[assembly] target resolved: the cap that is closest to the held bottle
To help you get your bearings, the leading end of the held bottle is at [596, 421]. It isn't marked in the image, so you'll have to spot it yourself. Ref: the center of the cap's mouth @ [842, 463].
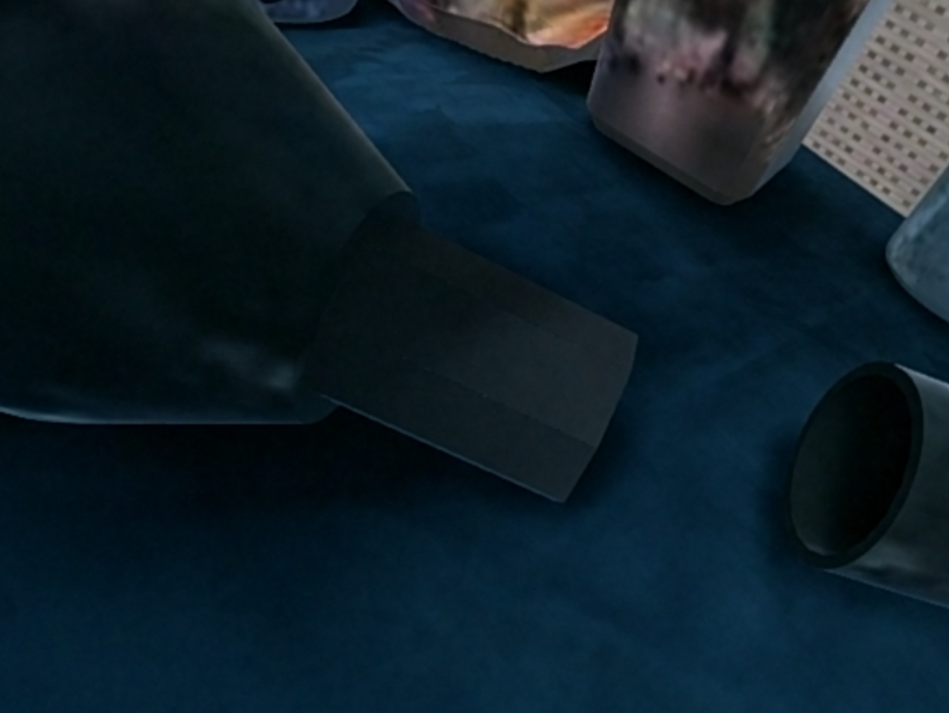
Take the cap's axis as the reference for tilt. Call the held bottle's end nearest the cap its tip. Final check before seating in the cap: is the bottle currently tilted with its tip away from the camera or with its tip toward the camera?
It is tilted with its tip 2° toward the camera.
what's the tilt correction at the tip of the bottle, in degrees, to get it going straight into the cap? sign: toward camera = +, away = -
-2°
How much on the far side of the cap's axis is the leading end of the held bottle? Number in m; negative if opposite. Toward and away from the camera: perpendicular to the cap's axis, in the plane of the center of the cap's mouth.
-0.001
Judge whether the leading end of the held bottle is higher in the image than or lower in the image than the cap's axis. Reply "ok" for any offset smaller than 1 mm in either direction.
Lower
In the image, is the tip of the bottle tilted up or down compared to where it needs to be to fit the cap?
down
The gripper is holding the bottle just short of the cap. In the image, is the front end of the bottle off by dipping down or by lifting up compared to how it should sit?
down
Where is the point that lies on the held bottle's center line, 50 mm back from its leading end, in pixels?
[180, 223]
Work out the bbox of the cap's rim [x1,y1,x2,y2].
[791, 375, 911, 554]
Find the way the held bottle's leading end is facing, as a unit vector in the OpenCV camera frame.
[0.90, 0.42, 0.13]
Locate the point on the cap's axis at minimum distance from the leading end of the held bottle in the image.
[607, 383]
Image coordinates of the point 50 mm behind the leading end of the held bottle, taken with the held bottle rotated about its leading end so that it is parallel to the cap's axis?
[150, 275]
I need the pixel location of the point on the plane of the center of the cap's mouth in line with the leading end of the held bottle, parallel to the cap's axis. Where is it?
[832, 499]
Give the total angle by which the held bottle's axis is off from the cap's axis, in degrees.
7°
